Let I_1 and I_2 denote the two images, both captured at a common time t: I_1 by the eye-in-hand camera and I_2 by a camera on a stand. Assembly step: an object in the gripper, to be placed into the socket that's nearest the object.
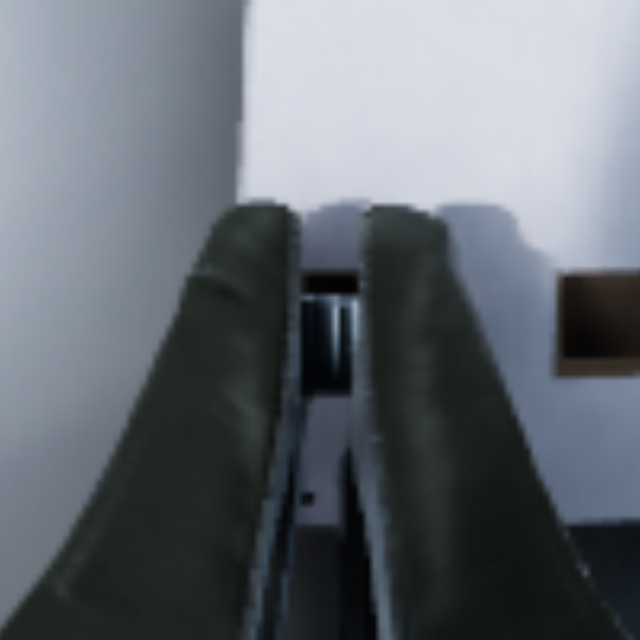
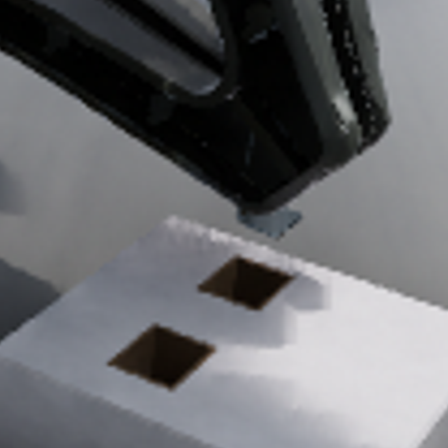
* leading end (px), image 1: (324, 335)
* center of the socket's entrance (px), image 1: (363, 326)
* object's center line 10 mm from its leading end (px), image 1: (325, 342)
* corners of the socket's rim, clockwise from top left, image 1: (304, 277), (425, 279), (422, 374), (301, 372)
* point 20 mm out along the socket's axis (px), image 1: (398, 362)
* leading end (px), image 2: (268, 220)
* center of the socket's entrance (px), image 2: (246, 282)
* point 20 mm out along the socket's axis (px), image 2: (272, 115)
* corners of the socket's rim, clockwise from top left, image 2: (201, 288), (237, 257), (291, 277), (256, 308)
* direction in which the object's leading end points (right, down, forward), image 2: [-0.15, 0.77, 0.63]
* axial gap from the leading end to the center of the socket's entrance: 6.5 mm
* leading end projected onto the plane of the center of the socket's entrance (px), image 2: (260, 270)
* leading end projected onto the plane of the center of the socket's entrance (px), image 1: (317, 324)
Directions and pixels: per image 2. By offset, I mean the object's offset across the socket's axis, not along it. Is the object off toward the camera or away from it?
away
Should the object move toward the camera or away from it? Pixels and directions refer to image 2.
toward
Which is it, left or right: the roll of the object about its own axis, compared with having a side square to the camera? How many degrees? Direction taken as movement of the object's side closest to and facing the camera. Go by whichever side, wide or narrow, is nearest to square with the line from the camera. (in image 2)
Hard to tell from this view: somewhere between 32° left and 1° left. A closer look or another angle would help.
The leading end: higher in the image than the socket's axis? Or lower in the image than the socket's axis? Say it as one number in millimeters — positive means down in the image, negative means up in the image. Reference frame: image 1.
-0.2
